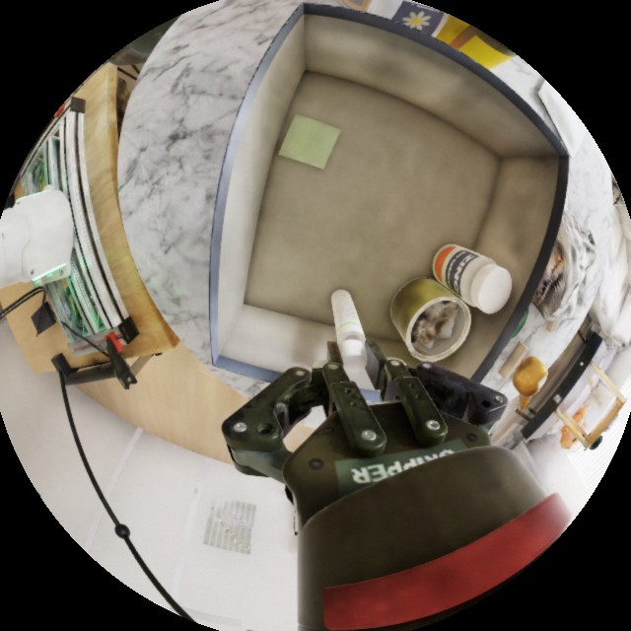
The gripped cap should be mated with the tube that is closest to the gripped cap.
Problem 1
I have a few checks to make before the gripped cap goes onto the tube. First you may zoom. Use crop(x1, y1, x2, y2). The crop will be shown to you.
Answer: crop(300, 300, 400, 400)
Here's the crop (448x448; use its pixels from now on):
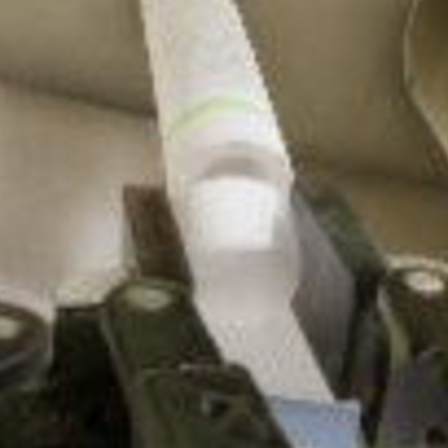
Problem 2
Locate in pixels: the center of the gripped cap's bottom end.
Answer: (222, 224)
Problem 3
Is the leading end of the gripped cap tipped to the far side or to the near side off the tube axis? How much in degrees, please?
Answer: Near side, 13°
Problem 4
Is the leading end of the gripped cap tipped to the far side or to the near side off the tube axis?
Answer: Near side
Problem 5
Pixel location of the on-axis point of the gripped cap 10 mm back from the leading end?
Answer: (229, 269)
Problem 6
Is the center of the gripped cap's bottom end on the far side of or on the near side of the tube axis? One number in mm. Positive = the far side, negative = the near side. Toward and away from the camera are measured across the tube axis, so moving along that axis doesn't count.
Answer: -4.5
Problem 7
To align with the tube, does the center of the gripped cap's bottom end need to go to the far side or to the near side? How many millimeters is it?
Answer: Far side, 4.5 mm
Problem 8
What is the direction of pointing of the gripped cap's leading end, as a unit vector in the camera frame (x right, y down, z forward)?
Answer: [-0.01, -0.65, 0.76]
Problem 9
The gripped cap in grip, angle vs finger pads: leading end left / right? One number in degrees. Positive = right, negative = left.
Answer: 1
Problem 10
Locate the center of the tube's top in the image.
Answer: (233, 192)
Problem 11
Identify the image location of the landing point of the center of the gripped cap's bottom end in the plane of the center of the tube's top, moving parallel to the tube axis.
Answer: (212, 176)
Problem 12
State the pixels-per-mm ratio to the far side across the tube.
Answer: 4.4
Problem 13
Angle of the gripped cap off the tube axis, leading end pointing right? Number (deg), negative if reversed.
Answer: 3
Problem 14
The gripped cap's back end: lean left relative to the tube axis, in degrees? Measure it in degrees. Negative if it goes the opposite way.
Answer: 3
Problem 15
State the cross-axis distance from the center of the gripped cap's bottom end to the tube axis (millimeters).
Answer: 5.5 mm
